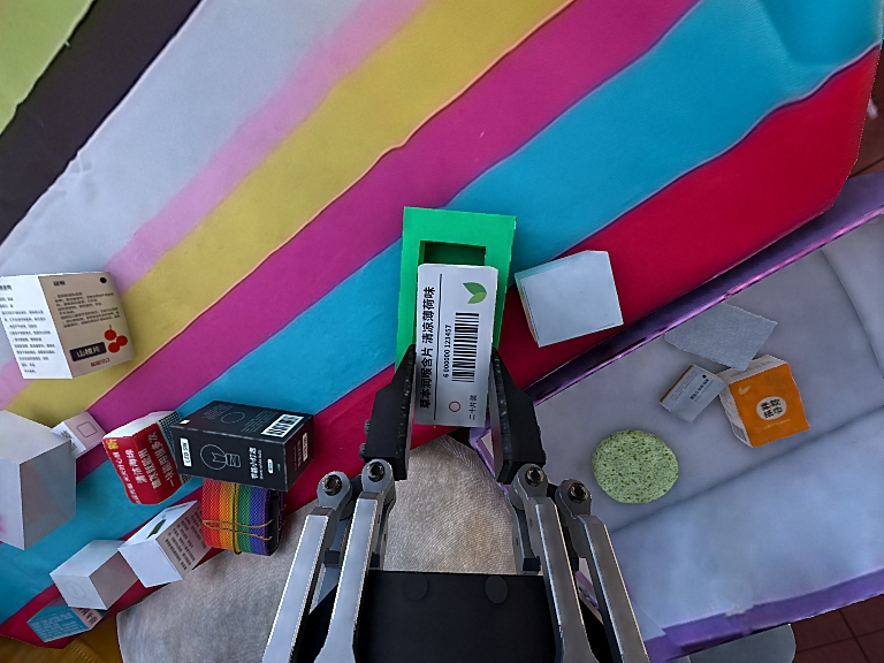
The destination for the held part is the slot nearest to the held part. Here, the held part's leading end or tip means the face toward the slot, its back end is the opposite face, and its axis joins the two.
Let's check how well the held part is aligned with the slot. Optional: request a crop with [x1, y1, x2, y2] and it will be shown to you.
[260, 170, 610, 520]
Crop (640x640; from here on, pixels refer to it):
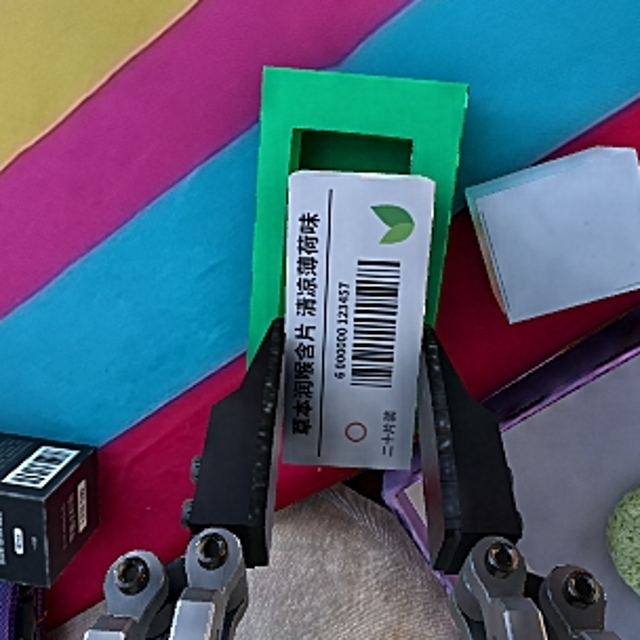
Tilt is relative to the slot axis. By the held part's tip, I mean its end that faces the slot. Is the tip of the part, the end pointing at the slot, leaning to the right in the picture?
No
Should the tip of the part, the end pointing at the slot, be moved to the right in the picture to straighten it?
Yes
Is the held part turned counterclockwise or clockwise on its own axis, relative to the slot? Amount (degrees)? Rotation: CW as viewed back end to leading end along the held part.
3° counterclockwise
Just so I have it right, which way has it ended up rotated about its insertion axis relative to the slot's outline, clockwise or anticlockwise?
Anticlockwise
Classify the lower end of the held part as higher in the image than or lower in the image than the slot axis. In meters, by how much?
0.0099 m lower
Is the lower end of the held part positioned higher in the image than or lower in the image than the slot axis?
Lower
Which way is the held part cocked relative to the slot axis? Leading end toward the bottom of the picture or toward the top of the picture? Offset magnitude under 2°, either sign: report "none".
none
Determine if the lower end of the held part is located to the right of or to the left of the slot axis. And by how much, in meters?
0.0048 m right
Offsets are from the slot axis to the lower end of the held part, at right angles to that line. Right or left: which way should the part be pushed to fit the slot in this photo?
It should be pushed to the left.
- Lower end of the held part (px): (353, 304)
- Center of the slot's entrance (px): (339, 263)
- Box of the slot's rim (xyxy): [274, 127, 414, 387]
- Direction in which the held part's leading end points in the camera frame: [0.03, -0.24, 0.97]
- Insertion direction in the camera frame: [0.12, -0.26, 0.96]
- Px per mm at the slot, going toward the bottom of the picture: 3.3
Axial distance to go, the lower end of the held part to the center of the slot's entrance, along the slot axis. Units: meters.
Hard to tell from nearly end-on: roughly 0.0030 to 0.0210 m. A look from the side would help.
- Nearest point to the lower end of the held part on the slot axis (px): (336, 269)
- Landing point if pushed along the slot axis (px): (355, 296)
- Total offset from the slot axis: 0.0110 m
